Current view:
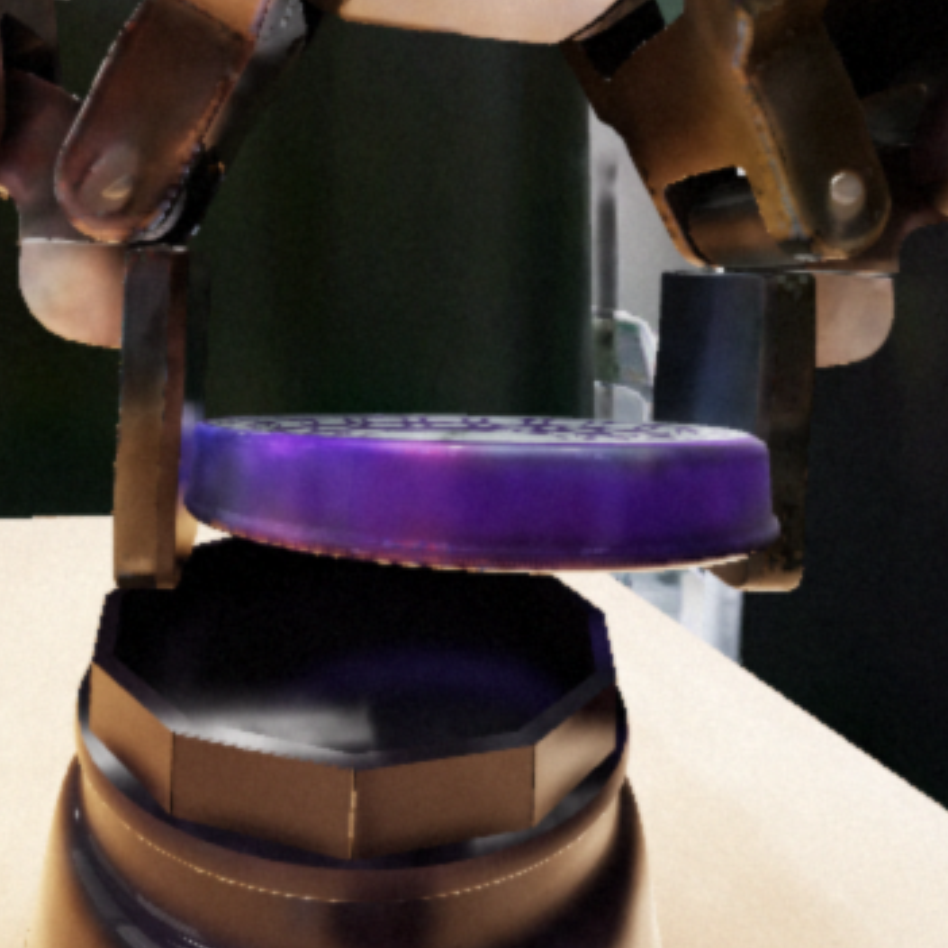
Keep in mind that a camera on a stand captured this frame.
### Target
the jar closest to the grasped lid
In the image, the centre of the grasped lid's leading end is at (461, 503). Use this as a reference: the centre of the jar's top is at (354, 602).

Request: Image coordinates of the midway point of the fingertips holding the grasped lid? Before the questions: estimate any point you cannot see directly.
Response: (455, 605)
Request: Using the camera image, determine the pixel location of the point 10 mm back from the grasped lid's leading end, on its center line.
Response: (462, 421)
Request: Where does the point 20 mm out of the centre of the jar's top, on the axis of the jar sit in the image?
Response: (359, 436)
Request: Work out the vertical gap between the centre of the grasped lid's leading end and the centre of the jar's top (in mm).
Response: 11.7 mm
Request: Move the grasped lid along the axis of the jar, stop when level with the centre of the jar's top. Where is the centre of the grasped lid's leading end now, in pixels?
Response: (458, 598)
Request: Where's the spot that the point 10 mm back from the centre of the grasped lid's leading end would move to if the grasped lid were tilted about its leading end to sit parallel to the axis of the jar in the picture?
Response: (464, 422)
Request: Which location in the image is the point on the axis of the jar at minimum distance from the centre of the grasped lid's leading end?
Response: (357, 505)
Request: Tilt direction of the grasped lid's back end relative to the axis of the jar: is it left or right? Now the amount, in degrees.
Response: left, 1 degree
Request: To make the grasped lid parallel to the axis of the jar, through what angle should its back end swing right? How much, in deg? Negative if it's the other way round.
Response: 1
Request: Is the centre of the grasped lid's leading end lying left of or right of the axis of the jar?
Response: right
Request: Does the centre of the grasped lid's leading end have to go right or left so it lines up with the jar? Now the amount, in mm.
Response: left, 12.7 mm
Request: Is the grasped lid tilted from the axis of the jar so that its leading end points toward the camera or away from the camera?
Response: toward
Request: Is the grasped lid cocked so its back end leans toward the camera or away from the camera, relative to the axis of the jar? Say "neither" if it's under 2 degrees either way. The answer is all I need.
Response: away
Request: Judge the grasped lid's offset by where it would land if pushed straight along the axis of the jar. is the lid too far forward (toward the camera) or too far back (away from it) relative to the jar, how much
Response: too far back, 3.2 mm
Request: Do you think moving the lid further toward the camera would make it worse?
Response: No
